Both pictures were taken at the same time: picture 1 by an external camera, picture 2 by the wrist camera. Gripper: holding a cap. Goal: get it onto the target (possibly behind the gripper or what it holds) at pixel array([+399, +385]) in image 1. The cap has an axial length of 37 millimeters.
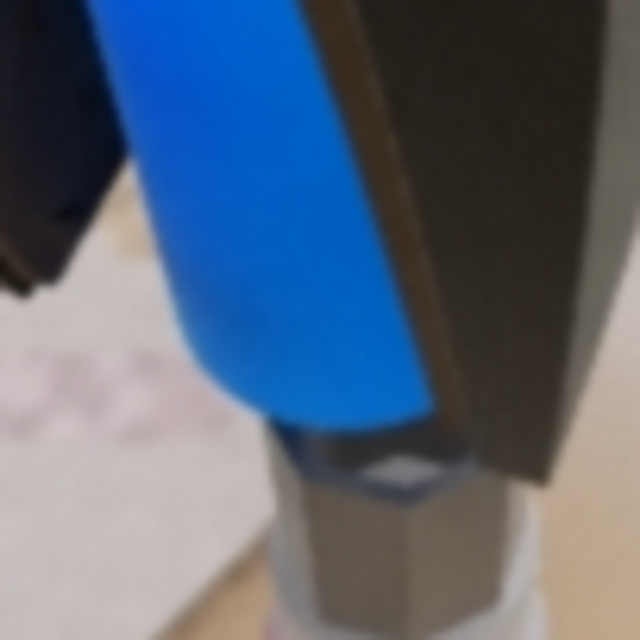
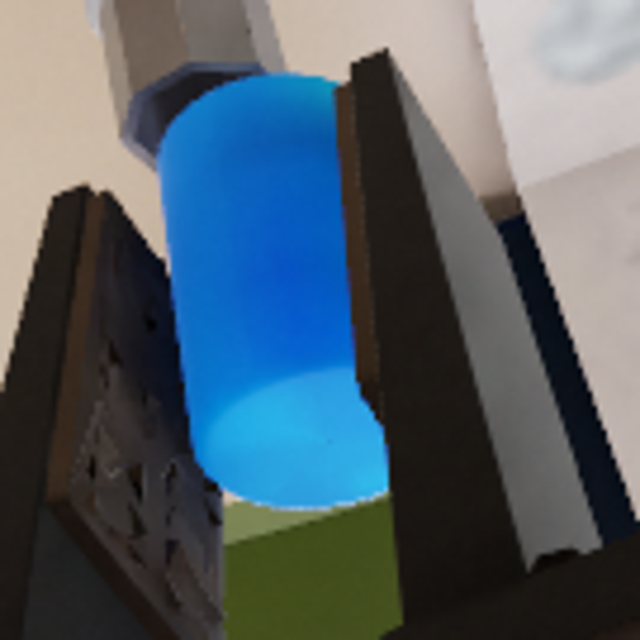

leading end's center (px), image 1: (352, 277)
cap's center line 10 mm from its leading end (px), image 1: (341, 170)
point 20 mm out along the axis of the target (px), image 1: (385, 152)
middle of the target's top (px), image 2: (208, 121)
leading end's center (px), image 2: (272, 155)
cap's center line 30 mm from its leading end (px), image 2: (316, 381)
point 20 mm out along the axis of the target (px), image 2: (242, 267)
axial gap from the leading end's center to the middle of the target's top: 5 mm
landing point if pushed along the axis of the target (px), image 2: (263, 121)
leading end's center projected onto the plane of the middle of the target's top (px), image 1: (357, 327)
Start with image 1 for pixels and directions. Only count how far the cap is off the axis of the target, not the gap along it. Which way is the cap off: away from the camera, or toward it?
away
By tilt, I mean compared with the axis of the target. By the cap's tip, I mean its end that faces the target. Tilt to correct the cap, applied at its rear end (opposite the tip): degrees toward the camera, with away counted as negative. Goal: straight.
-4°
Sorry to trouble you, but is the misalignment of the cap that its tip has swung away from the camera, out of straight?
Yes
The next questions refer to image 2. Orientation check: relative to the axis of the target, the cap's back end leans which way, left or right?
left
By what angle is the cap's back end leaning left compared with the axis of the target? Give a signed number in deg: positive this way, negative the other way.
+3
